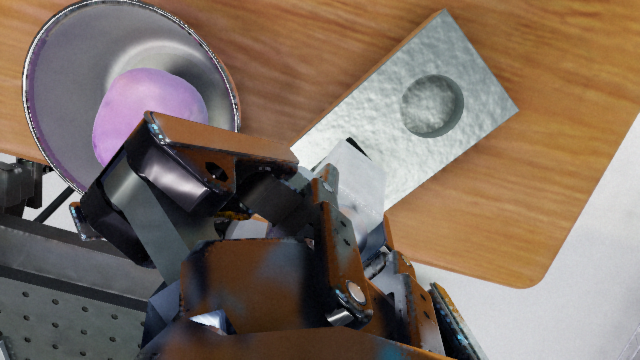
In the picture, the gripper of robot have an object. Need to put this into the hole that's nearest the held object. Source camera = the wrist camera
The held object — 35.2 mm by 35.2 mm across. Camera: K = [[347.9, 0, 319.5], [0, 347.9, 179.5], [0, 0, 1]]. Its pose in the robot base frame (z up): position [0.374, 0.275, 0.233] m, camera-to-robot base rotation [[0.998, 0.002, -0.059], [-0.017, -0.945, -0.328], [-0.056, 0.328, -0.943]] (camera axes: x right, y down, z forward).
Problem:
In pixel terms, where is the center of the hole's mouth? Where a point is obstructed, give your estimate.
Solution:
(346, 176)

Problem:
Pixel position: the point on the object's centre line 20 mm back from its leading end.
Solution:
(344, 190)

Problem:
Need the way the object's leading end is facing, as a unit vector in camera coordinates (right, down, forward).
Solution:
[0.13, -0.37, 0.92]

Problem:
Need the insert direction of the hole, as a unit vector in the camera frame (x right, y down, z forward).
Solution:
[0.06, -0.33, 0.94]

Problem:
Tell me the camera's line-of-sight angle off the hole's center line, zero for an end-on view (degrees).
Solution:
19

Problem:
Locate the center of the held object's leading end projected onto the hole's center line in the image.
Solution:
(346, 178)

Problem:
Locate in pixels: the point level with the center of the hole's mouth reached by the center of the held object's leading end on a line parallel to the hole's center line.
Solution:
(346, 175)

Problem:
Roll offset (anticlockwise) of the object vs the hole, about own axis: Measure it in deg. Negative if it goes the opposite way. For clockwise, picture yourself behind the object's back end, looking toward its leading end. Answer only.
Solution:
11

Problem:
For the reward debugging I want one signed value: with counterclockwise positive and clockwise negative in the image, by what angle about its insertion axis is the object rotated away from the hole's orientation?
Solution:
11°

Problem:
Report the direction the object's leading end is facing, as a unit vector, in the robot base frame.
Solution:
[0.08, 0.05, -1.00]

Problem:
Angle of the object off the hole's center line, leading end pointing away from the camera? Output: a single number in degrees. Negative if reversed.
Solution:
-2

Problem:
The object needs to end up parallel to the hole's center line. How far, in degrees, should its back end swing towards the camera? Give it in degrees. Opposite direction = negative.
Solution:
2

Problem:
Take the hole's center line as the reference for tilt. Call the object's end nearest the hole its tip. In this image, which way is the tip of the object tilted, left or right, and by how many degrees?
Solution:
Right, 5 degrees

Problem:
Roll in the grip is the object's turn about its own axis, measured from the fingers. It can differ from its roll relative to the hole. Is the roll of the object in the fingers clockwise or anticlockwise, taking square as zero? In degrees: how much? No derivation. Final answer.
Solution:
6 degrees anticlockwise

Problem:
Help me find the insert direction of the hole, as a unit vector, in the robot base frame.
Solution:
[0.00, 0.00, -1.00]

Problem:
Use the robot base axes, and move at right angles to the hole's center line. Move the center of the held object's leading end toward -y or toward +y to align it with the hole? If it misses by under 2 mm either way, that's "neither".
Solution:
neither

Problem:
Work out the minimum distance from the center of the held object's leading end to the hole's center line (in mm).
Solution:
0.8
